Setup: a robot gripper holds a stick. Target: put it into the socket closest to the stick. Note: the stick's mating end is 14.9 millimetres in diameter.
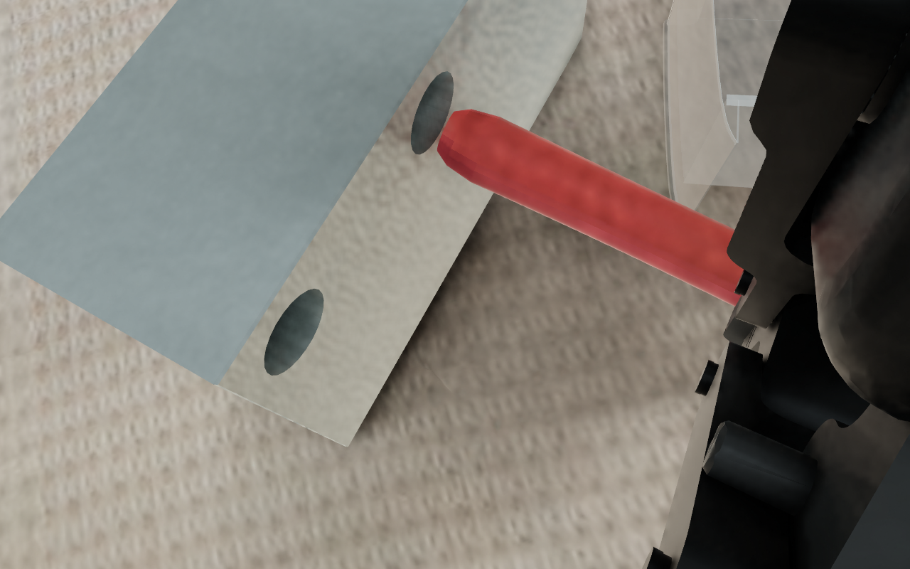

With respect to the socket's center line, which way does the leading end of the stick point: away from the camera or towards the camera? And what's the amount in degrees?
towards, 11°

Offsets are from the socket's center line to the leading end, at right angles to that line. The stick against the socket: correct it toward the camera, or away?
toward the camera

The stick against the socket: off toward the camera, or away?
away

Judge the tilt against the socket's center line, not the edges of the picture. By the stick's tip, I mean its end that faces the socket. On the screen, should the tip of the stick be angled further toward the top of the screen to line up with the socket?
No
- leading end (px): [446, 130]
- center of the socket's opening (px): [432, 113]
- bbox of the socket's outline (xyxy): [410, 71, 453, 154]
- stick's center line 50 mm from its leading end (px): [658, 235]
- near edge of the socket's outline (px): [417, 107]
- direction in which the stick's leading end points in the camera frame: [-0.89, -0.45, 0.03]
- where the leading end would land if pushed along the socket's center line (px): [438, 127]
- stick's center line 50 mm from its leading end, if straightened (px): [670, 226]
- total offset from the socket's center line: 6.4 mm
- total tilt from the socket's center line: 12°
